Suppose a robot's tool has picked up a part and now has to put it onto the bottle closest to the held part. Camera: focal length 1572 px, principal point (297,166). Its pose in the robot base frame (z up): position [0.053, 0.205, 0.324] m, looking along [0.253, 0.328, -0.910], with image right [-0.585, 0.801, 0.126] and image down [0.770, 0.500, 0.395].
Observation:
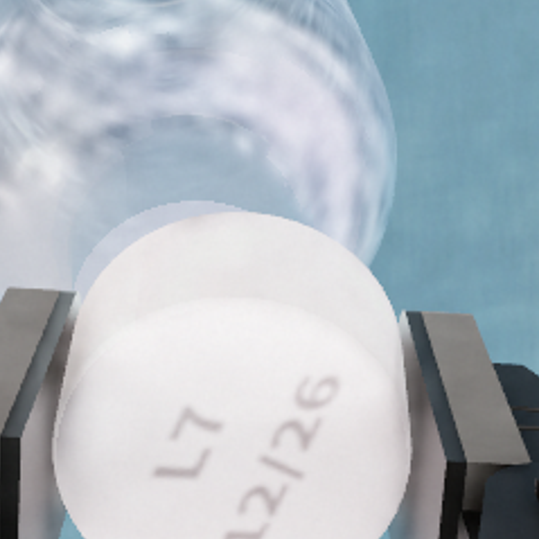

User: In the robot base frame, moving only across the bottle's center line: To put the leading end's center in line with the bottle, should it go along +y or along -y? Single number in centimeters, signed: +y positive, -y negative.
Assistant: -0.1
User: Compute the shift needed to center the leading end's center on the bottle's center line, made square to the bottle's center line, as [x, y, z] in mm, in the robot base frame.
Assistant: [4.8, -0.6, 0.0]
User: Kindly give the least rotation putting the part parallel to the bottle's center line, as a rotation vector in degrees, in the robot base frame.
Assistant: [-5, -3, 0]
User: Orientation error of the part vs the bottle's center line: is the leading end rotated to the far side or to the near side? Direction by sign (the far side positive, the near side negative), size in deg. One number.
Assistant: 1.0
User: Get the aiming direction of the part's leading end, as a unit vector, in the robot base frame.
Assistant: [-0.06, 0.09, -0.99]
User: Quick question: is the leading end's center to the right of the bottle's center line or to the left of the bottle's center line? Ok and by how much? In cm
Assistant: 0.4 cm right
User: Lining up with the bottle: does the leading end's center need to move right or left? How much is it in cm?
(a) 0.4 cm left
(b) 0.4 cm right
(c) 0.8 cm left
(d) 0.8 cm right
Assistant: a
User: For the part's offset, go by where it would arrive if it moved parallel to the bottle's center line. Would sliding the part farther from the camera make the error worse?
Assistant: No
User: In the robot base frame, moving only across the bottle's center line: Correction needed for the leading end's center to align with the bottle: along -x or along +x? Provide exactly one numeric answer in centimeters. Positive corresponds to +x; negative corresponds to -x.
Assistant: 0.5
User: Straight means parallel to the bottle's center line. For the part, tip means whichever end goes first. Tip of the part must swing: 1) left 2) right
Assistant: 1
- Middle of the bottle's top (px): (192,310)
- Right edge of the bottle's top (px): (312,291)
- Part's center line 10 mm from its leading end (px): (235,415)
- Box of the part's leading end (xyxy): [71, 210, 402, 498]
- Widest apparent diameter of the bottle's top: 244 px
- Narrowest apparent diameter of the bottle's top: 209 px
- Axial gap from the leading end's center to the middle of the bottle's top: 1.7 cm
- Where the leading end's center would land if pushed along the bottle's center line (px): (222,280)
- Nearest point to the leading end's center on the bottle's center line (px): (204,393)
